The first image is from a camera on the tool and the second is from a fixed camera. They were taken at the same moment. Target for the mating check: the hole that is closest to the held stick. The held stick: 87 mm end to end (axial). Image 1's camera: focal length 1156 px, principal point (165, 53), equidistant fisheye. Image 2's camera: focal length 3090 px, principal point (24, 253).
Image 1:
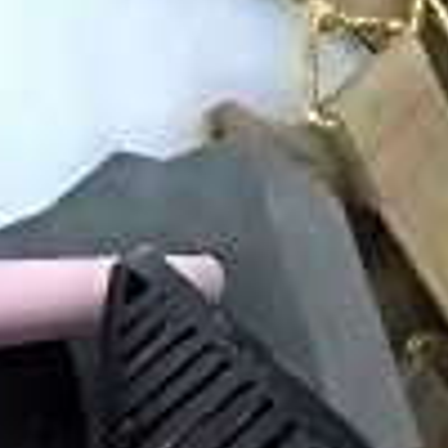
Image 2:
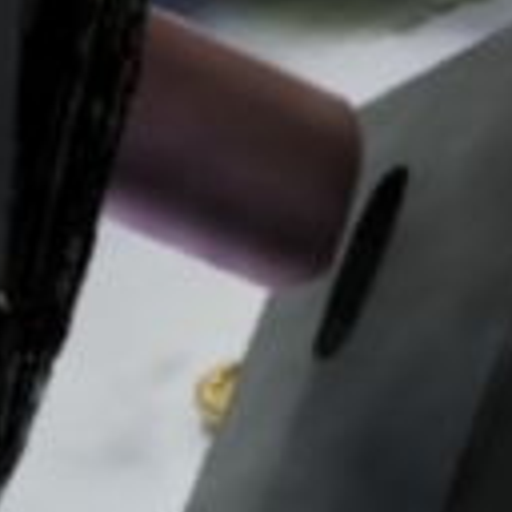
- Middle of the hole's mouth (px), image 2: (360, 263)
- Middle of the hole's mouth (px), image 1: (175, 286)
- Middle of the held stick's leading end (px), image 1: (183, 289)
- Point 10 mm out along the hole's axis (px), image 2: (210, 187)
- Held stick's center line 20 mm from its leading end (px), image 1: (98, 297)
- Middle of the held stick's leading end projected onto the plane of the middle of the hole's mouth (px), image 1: (193, 292)
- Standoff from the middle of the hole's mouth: 3.1 mm
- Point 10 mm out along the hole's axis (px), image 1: (140, 275)
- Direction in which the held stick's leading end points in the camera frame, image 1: [0.43, 0.14, 0.89]

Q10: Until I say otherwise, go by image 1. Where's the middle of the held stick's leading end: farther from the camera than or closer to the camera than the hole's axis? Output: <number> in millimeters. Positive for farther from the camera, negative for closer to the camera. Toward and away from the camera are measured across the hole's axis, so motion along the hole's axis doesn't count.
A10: -2.4

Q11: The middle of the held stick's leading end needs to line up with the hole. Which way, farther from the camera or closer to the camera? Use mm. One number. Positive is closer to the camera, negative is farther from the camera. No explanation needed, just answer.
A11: -2.4
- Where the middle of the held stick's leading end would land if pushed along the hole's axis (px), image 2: (381, 229)

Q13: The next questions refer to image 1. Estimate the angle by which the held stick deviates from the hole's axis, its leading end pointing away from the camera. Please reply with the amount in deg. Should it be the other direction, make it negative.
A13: 0

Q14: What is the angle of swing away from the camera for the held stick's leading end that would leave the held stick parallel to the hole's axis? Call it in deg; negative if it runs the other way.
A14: 0

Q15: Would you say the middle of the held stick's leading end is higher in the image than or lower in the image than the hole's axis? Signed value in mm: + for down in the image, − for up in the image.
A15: 0.1

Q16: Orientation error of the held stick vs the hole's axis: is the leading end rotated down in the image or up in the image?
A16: Up

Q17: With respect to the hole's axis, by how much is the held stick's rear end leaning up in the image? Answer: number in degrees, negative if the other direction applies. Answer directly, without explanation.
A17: -9
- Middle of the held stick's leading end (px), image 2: (336, 206)
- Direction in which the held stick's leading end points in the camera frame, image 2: [0.86, 0.37, 0.35]
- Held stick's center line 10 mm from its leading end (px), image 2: (189, 139)

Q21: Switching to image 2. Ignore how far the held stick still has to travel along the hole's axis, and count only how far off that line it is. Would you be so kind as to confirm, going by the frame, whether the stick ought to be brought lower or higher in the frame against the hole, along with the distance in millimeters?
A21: Lower, 2.3 mm

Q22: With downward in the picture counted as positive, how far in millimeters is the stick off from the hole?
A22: -2.3 mm
